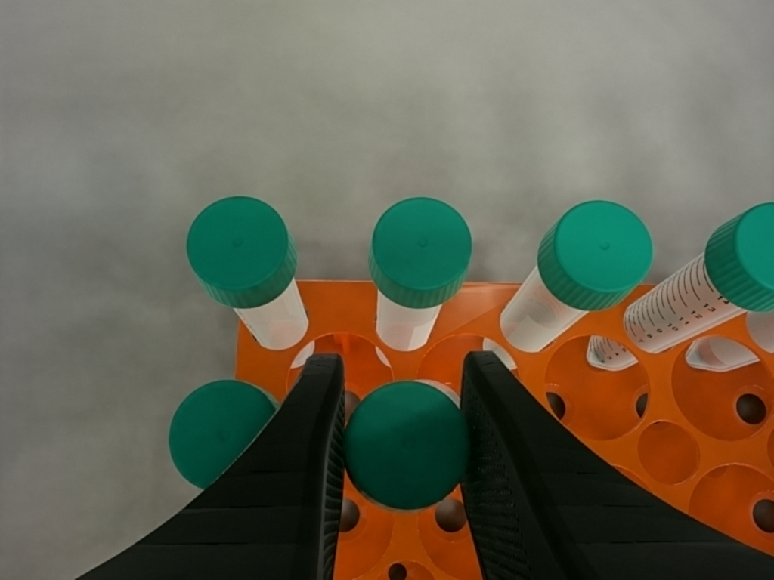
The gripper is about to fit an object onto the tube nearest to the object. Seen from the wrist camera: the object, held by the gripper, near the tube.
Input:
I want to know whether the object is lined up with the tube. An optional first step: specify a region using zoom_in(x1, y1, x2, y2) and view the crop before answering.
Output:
zoom_in(250, 320, 500, 570)
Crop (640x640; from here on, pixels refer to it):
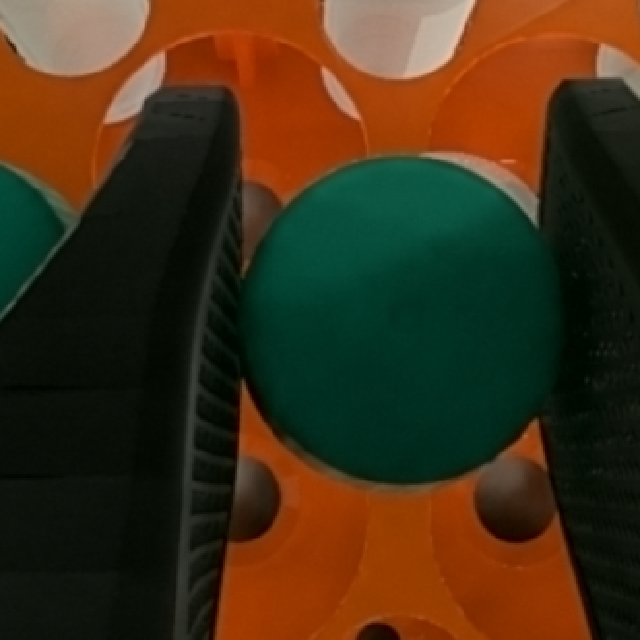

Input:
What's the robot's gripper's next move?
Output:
Shift the object 3.9 mm right and 4.4 mm up in the image. Then guide it straight on.

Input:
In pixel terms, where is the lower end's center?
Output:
[395, 326]

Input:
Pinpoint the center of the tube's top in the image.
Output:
[446, 266]

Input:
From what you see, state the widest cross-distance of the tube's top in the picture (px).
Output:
237 px

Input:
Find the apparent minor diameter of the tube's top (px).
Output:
228 px

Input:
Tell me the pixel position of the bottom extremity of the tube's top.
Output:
[448, 388]

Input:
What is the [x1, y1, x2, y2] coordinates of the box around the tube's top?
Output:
[329, 153, 560, 387]

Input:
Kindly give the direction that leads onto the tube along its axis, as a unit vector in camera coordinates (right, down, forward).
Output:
[-0.03, 0.29, 0.96]

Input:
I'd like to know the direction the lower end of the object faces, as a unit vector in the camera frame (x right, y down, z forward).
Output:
[-0.02, 0.29, 0.96]

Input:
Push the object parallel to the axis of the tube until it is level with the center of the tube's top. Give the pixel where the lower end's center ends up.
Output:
[391, 330]

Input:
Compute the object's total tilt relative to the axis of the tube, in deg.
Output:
0°
